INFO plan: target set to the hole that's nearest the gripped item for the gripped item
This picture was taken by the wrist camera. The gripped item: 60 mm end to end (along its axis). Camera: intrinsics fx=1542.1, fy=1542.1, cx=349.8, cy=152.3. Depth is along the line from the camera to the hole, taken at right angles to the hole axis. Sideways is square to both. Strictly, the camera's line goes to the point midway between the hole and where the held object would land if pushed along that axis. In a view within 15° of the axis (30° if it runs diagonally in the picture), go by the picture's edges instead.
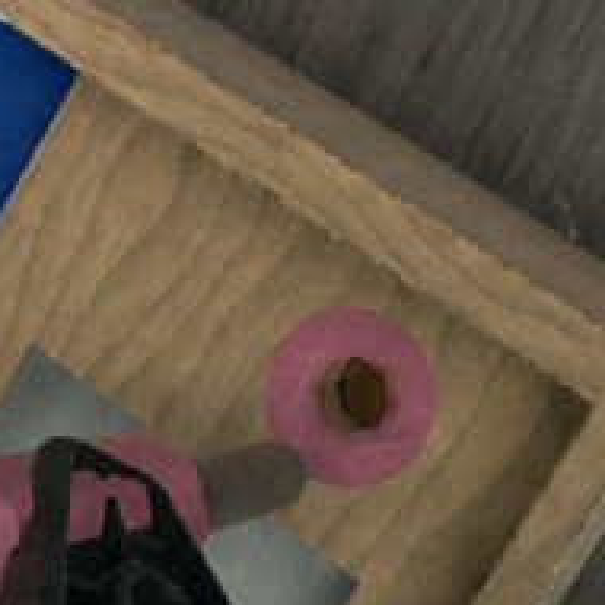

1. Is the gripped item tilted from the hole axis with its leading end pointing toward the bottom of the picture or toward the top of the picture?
down

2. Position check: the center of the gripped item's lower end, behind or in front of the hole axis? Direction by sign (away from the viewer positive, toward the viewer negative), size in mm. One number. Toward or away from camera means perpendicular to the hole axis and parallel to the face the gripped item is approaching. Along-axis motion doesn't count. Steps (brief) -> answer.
Leading end at (288, 470), hole at (348, 397)
Gap along the axis ≈ 14.7 mm
Pushed straight in, it lands at (329, 454)
Its miss has a component of 36.5 px away from the viewer
Scale that way ≈ 7.76 px/mm
Offset = 36.5 / 7.76 = 4.7 mm
So: 4.7

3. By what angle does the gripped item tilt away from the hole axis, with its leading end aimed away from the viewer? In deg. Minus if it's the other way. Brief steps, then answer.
If it were straight, the gripped item would be seen about 21° from end-on
It's seen about 28° from end-on
Its rear end leans 28 - 21 = 7° away from the viewer, so its leading end points toward the viewer
So: -7

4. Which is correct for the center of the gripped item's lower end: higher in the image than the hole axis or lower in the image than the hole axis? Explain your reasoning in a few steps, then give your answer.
Leading end at (288, 470), hole at (348, 397)
Gap along the axis ≈ 14.7 mm
Pushed straight in, it lands at (329, 454)
Its miss has a component of 47.5 px toward the bottom of the picture
Scale that way ≈ 8.29 px/mm
Offset = 47.5 / 8.29 = 5.7 mm
So: lower

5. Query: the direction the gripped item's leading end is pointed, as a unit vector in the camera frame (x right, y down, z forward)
[0.41, 0.06, 0.91]

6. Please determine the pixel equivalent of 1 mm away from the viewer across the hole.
7.8

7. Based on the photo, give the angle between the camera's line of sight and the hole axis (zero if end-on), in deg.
18 deg
